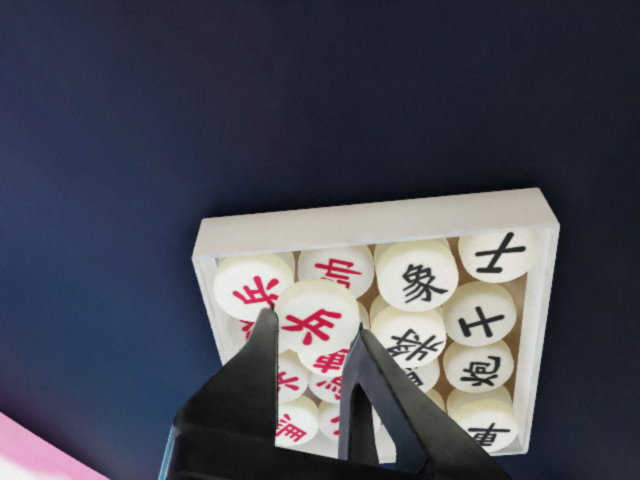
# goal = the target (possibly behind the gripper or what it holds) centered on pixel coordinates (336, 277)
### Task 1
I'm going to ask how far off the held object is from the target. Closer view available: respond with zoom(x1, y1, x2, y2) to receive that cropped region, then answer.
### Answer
zoom(210, 190, 390, 370)
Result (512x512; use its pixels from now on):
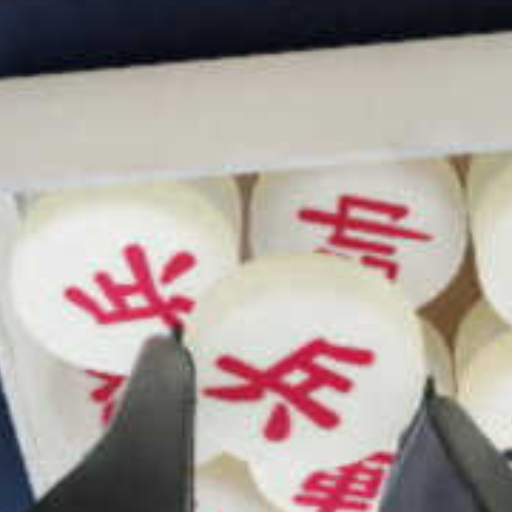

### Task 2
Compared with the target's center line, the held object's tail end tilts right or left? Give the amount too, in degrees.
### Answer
1° right

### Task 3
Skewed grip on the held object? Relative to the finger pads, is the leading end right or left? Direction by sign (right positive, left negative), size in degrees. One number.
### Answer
0

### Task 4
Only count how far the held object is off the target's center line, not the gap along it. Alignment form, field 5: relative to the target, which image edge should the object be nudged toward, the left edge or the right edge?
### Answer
Right edge

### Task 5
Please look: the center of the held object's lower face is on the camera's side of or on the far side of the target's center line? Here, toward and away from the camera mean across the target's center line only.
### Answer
Camera's side

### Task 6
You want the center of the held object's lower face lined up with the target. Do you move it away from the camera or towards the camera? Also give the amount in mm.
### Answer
2.5 mm away
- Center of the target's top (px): (358, 247)
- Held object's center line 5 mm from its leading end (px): (302, 366)
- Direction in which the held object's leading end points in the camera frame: [-0.01, -0.58, 0.81]
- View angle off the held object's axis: 42°
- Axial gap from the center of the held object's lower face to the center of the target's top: 18.4 mm
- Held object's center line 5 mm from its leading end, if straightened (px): (302, 366)
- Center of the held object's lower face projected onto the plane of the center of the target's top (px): (303, 232)
